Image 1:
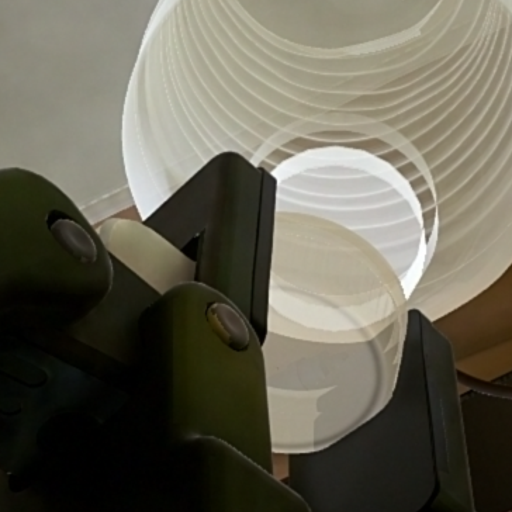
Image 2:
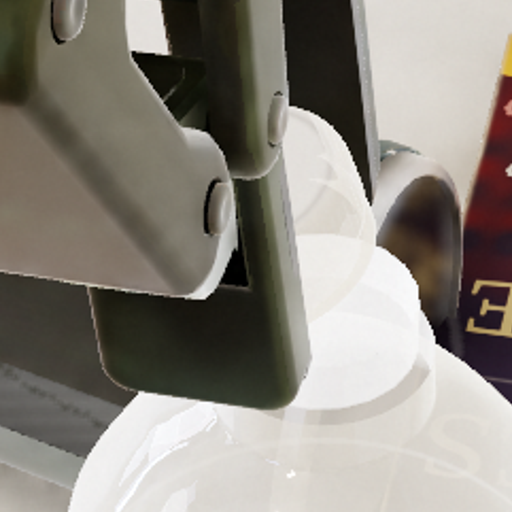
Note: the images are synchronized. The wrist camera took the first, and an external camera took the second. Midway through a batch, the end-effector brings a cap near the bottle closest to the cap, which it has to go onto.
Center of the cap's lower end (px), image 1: (290, 307)
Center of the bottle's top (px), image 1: (334, 249)
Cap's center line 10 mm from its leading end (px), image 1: (279, 360)
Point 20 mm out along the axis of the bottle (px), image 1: (332, 322)
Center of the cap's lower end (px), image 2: (253, 255)
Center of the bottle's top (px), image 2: (320, 298)
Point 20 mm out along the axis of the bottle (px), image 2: (319, 159)
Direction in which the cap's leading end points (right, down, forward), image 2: [0.28, 0.75, 0.60]
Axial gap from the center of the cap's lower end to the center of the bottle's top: 4.8 mm
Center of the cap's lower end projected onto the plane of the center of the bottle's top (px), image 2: (254, 287)
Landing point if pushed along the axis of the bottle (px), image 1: (291, 290)
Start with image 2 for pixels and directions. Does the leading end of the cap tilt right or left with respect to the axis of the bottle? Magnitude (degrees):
Right, 13°
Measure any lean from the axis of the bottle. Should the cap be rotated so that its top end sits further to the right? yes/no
yes
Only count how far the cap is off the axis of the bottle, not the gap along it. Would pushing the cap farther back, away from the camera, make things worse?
Yes
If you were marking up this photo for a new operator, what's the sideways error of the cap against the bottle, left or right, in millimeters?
Left, 7.3 mm
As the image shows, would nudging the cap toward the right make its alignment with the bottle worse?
No
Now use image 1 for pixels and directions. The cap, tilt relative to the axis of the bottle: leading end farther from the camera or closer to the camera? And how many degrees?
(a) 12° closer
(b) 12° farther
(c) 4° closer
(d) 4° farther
a
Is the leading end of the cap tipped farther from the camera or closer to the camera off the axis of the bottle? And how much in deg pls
Closer, 12°
